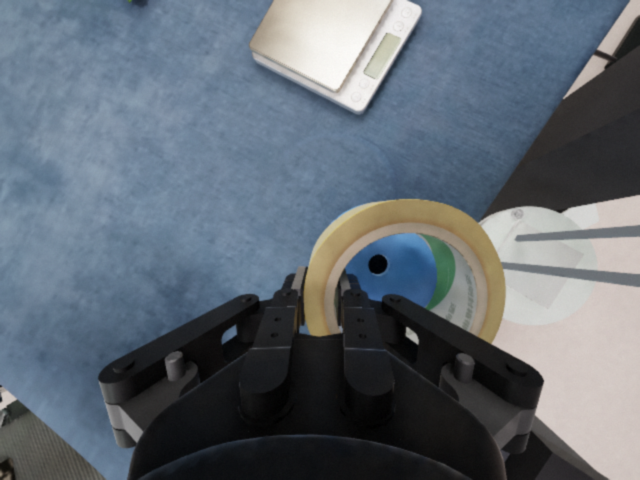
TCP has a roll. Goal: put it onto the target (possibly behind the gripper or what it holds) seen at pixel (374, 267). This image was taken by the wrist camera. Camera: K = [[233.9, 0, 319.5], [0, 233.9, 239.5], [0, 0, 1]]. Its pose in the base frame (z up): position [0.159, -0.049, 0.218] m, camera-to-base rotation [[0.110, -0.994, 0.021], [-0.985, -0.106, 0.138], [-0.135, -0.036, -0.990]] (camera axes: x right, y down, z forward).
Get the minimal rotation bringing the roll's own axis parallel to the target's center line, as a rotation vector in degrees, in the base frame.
[-8, 10, 0]

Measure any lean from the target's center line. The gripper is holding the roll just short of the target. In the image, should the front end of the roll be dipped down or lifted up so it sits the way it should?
down

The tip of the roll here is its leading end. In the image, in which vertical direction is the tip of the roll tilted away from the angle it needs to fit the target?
Up

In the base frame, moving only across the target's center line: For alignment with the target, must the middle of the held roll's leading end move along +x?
Yes

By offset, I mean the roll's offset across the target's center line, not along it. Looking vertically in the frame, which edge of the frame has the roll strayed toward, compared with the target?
The bottom edge

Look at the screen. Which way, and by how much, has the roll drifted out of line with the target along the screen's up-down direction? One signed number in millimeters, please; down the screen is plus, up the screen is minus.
+3.9 mm
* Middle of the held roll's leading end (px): (382, 275)
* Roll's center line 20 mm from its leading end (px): (390, 285)
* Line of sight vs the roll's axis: 22°
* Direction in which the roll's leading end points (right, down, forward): [0.02, -0.15, 0.99]
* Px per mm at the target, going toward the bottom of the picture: 1.2
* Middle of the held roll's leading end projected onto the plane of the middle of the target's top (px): (378, 272)
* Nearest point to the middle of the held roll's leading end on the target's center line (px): (377, 270)
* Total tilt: 13°
